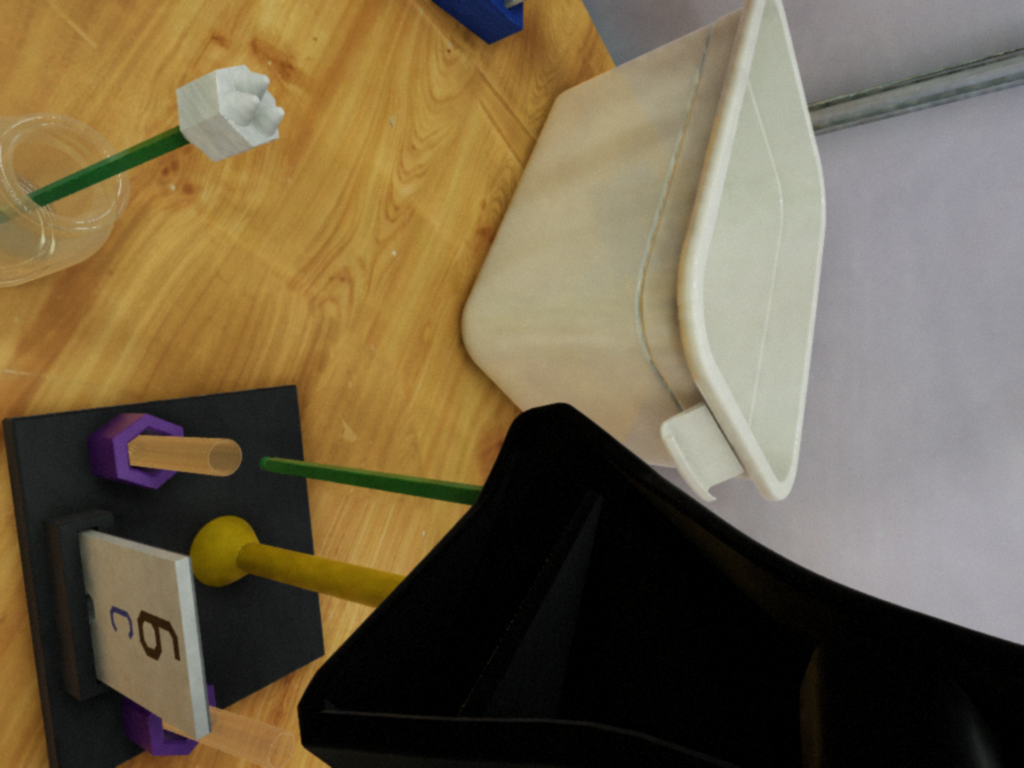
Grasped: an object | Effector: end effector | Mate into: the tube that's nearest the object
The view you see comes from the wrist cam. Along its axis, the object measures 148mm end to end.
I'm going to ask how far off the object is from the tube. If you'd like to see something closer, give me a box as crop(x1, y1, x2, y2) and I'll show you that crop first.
crop(170, 380, 330, 540)
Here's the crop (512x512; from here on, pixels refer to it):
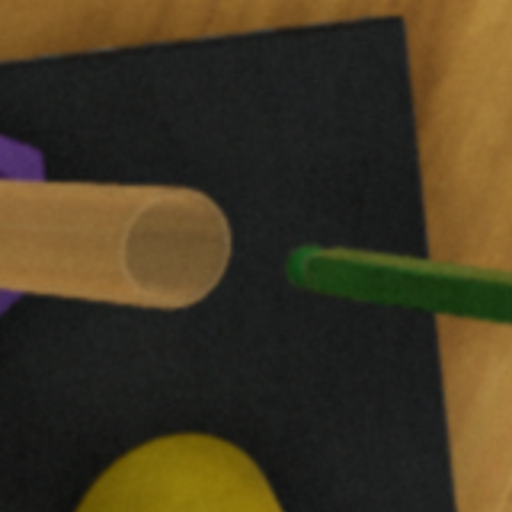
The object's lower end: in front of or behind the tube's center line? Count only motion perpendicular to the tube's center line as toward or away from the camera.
behind
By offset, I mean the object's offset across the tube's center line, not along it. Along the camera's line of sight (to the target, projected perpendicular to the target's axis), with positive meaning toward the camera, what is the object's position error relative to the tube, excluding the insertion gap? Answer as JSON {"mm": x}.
{"mm": -10.0}
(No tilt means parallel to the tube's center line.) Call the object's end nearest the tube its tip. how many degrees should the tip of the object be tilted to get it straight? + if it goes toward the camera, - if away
+3°
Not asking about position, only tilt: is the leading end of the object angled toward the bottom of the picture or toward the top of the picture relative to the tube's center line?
up
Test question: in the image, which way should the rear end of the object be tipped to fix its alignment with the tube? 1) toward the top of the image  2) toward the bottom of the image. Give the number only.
1
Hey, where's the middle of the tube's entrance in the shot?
(175, 247)
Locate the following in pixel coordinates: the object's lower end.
(297, 265)
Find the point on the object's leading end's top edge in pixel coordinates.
(300, 245)
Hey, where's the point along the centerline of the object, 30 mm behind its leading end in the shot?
(455, 289)
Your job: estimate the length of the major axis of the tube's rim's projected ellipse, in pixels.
104 px
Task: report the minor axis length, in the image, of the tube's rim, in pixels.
95 px
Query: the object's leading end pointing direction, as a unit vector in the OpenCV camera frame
[-0.76, 0.00, 0.65]
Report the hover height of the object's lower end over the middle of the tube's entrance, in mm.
7.0 mm
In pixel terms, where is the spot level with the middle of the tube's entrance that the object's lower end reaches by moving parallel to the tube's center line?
(261, 262)
